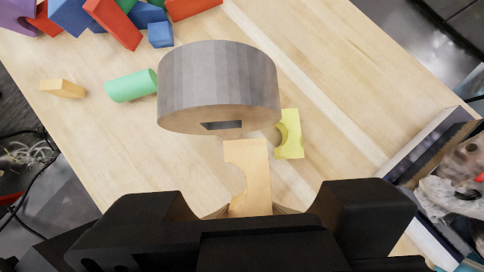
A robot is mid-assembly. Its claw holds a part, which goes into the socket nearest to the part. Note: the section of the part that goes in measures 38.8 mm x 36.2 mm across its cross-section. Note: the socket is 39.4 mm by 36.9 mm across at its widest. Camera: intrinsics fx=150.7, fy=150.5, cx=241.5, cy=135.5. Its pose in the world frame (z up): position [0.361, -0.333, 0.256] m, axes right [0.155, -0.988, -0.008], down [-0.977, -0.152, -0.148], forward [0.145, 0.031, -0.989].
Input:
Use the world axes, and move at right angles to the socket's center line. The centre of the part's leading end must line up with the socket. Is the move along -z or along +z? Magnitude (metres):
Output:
Unclear from this view: somewhere between 0.0200 m -z and 0.0030 m -z. I'd look again from closer, or from another side.

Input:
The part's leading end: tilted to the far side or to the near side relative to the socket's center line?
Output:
near side

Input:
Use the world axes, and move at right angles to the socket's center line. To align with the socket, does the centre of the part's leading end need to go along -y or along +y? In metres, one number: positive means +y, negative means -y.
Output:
0.0210

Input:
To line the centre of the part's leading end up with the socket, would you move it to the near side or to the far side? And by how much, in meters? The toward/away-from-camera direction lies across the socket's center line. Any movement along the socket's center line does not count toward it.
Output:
Can't tell exactly from this view: somewhere between 0.0070 m to the near side and 0.0120 m to the far side. I'd look again from closer, or from another side.

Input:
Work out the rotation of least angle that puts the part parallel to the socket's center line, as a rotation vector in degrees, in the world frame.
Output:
[-1, 4, 0]

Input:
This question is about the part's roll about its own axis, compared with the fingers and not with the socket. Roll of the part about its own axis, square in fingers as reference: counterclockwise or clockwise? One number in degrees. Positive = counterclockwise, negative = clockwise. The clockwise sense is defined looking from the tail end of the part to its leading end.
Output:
0

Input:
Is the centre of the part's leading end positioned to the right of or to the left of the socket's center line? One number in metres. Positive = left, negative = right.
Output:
-0.0211

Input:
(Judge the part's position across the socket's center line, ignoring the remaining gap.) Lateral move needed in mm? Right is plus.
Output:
-21.1 mm

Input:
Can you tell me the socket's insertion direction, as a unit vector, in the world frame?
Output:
[0.97, 0.23, 0.00]

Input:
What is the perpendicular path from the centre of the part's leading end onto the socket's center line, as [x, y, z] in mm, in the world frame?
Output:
[-4.9, 21.0, -7.1]
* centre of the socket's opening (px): (222, 125)
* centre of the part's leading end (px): (244, 139)
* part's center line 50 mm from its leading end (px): (248, 191)
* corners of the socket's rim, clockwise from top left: (198, 122), (241, 119), (241, 127), (207, 130)
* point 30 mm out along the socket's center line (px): (224, 154)
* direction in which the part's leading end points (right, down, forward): [-0.07, -1.00, 0.07]
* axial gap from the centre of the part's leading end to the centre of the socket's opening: 0.0171 m
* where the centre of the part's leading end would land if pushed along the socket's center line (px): (243, 122)
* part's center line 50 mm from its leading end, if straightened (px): (249, 192)
